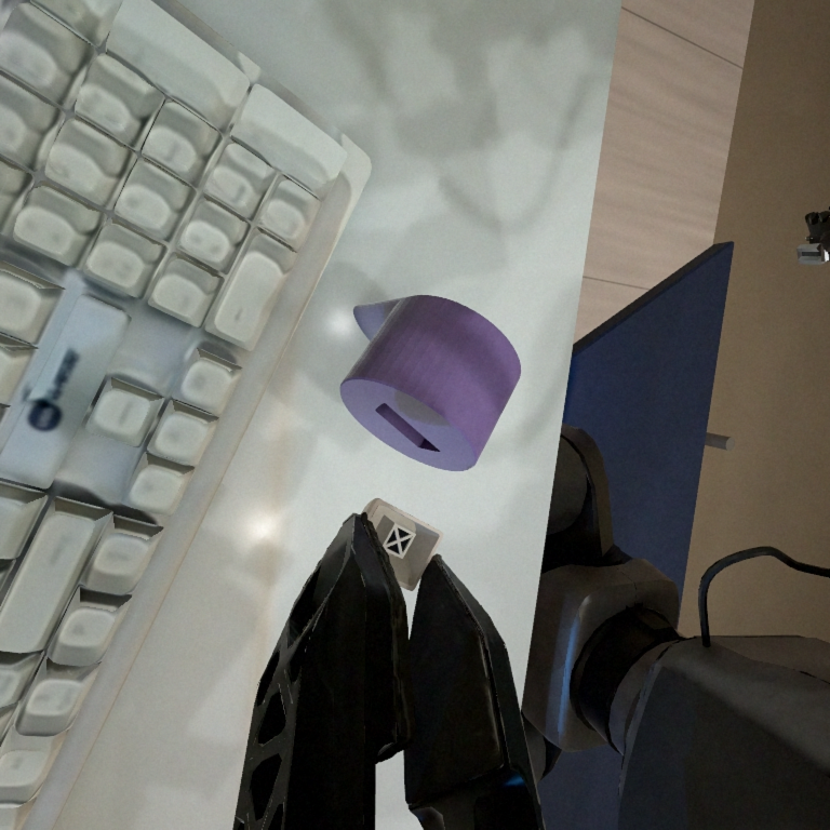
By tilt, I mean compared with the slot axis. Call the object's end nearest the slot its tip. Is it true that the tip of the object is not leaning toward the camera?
No

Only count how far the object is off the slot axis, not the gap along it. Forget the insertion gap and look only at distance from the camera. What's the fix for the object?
Move it away from the camera.

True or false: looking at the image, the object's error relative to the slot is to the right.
True

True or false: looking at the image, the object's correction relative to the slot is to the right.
False
